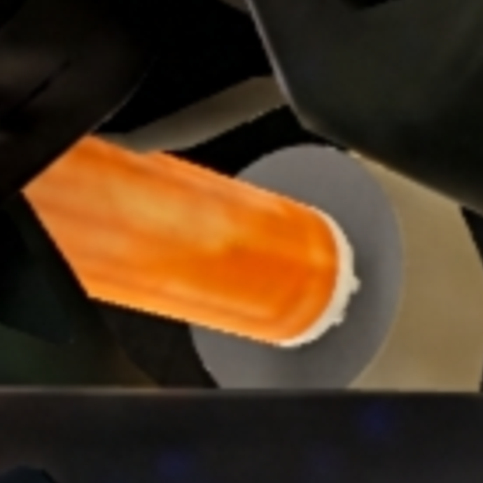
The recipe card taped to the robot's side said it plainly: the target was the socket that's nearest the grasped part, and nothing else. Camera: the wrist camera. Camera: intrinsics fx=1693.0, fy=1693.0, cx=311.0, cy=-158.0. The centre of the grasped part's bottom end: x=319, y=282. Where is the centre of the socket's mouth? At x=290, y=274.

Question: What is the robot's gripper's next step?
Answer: Shift the grasped part 5.5 mm farther from the camera. Then push it straight in.
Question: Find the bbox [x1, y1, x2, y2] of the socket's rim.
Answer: [232, 202, 351, 349]
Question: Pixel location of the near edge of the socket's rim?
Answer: x=348, y=293
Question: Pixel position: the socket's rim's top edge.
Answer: x=311, y=204
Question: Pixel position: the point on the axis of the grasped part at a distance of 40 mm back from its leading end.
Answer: x=91, y=212
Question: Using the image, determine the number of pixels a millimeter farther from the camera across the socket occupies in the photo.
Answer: 6.7
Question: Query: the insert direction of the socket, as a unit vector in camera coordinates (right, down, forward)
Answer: [0.55, 0.37, 0.75]
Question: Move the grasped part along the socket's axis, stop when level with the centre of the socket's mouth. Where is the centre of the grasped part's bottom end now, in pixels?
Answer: x=326, y=285
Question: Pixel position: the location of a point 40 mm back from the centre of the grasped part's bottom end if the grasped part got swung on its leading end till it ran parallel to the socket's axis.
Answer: x=101, y=214
